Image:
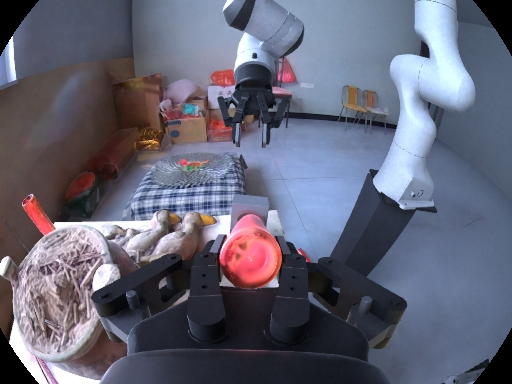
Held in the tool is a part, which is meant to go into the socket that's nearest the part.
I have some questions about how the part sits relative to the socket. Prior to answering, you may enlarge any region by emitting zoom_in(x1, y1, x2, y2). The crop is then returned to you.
zoom_in(180, 200, 300, 320)
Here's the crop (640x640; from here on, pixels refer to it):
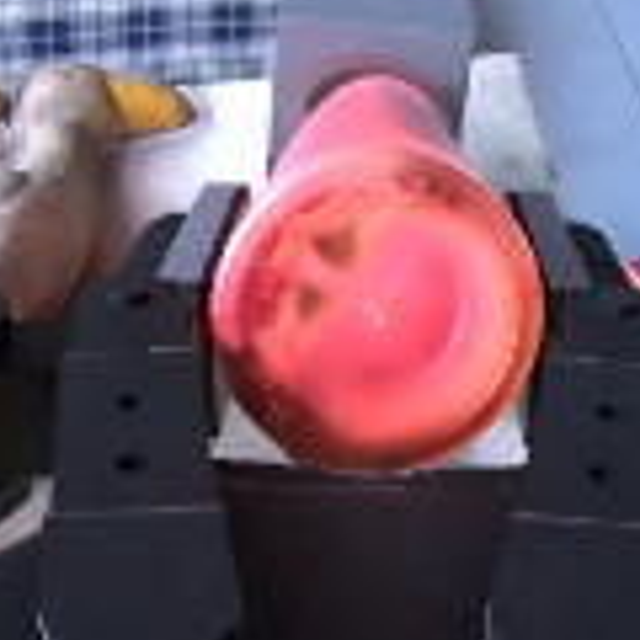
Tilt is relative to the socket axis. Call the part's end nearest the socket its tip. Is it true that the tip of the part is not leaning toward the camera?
Yes
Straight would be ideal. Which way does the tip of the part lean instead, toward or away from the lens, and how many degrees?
Away from the lens, 24°
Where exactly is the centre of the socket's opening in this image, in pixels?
(365, 125)
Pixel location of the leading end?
(378, 140)
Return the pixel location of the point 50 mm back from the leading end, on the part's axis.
(379, 160)
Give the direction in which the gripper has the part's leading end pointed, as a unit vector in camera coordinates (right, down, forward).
[-0.03, 0.07, 1.00]
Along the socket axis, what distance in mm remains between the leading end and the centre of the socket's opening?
Hard to tell at this size: probably 0 to 22 mm. A closer look would settle it.
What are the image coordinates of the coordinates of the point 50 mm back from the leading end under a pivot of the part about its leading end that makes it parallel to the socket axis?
(376, 241)
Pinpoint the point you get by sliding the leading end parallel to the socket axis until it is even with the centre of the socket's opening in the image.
(378, 125)
